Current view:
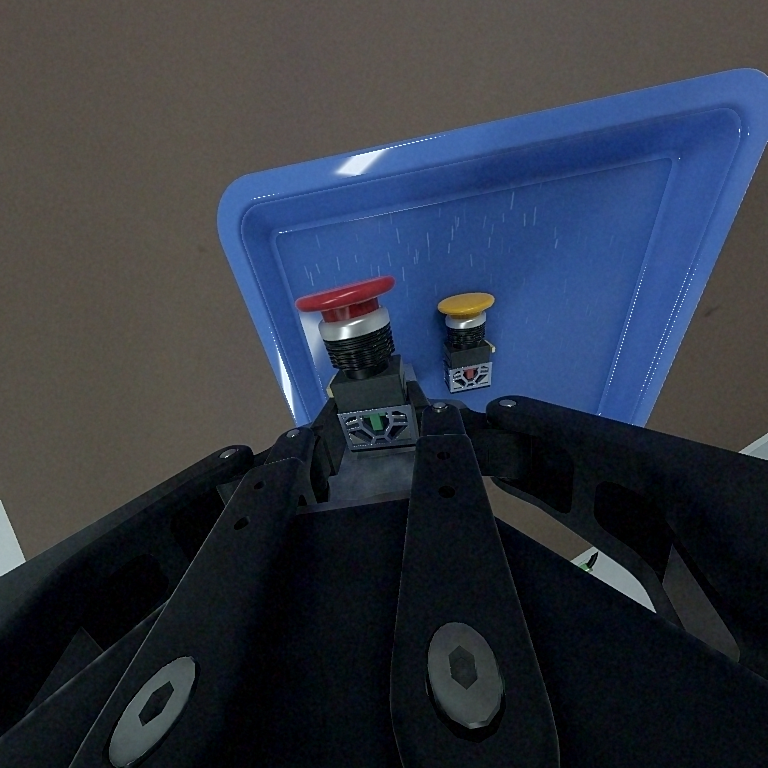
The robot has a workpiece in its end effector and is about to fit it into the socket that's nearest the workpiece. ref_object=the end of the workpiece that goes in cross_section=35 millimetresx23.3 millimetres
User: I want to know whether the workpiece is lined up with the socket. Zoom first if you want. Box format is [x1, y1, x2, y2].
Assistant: [300, 210, 590, 500]
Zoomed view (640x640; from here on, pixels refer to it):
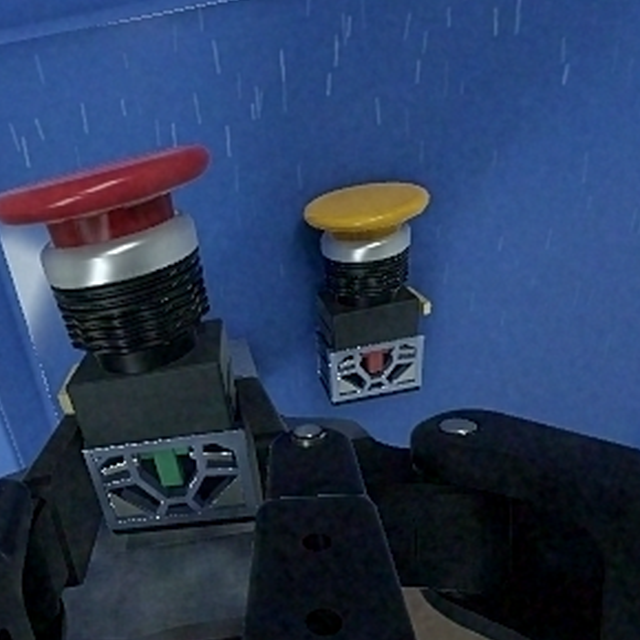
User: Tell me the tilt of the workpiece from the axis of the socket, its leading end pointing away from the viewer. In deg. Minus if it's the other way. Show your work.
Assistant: If it were straight, the workpiece would be seen about 52° from end-on
It's seen about 50° from end-on
Its back end leans 52 - 50 = 2° toward the viewer, so its leading end points away from the viewer
Final answer: 2
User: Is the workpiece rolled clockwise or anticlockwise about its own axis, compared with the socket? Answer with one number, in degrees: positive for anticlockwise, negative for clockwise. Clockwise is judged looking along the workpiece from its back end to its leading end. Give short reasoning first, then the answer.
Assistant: Across its leading end, its midline runs from x=123, y=505 to x=260, y=490
Matched to the socket, that would run from x=122, y=510 to x=260, y=485
So it's rolled about 6° clockwise
Final answer: -6
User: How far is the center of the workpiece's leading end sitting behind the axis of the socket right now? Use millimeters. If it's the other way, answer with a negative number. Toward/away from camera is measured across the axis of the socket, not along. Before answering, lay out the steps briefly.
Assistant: Leading end at x=190, y=497, socket at x=183, y=506
Gap along the axis ≈ 0.5 mm
Pushed straight in, it lands at x=190, y=499
Its miss has a component of 4.4 px away from the viewer
Scale that way ≈ 2.61 px/mm
Offset = 4.4 / 2.61 = 1.7 mm
Final answer: 1.7
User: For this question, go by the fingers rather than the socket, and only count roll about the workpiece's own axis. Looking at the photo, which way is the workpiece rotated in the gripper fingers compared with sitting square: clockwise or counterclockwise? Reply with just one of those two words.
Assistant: clockwise
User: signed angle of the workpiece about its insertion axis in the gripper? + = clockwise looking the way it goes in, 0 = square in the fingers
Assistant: +8°
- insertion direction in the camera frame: [0.21, 0.88, 0.43]
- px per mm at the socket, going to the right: 4.1
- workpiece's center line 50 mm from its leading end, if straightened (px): x=140, y=307
